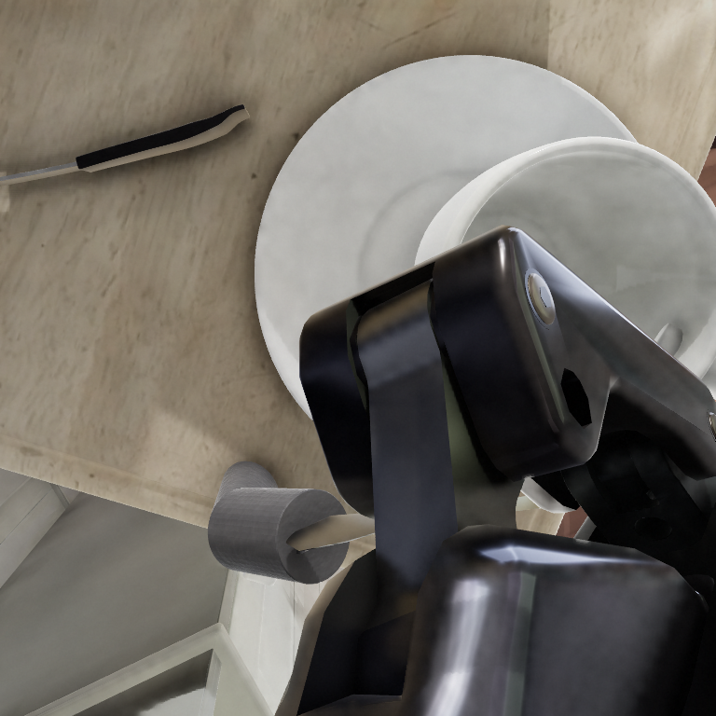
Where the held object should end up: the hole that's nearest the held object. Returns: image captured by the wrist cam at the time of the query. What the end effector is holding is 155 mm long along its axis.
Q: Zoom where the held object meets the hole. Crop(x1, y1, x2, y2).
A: crop(180, 400, 450, 670)
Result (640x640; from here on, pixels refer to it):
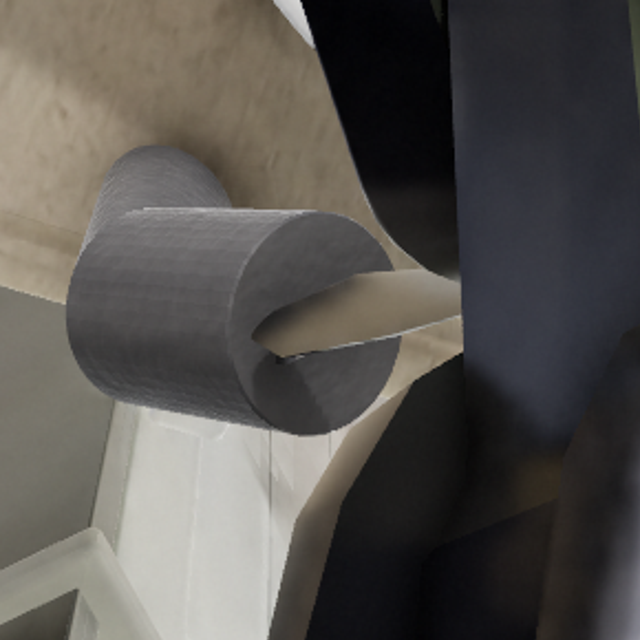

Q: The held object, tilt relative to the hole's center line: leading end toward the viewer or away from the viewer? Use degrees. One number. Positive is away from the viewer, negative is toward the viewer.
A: 4

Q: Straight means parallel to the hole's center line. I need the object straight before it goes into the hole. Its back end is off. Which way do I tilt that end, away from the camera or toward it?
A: Away from the camera.

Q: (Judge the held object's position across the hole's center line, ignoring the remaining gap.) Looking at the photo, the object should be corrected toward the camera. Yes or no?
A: No

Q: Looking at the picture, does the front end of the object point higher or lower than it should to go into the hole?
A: lower

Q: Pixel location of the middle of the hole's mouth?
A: (320, 322)

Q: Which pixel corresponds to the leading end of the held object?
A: (267, 323)

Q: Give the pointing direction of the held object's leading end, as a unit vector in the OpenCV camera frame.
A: [-0.60, 0.26, 0.76]

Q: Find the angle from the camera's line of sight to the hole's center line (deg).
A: 37

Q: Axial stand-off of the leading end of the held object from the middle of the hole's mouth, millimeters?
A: 3 mm

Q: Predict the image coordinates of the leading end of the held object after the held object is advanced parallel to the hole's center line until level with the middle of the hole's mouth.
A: (254, 321)
